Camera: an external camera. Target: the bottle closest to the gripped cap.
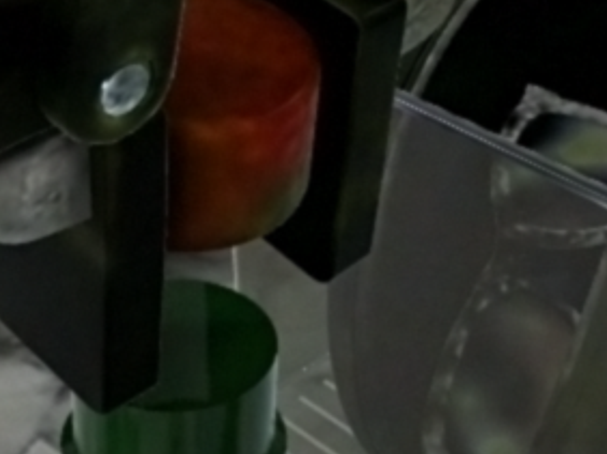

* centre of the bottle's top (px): (174, 341)
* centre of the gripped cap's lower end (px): (185, 168)
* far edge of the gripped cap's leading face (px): (184, 91)
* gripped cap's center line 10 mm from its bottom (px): (188, 92)
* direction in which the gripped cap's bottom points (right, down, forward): [-0.07, 0.80, 0.60]
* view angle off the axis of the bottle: 51 degrees
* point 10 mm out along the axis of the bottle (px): (173, 266)
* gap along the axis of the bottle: 20.3 mm
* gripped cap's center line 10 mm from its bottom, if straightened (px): (184, 84)
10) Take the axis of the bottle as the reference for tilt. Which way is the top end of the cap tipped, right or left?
It's tipped right.
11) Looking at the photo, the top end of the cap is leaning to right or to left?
right
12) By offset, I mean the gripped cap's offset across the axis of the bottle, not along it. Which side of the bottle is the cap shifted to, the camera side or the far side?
The far side, 3.1 mm.
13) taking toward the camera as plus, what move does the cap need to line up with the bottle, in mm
+3.1 mm
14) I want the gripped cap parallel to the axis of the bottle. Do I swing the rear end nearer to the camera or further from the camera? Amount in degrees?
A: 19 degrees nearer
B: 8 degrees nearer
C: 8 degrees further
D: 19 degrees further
C
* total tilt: 9 degrees
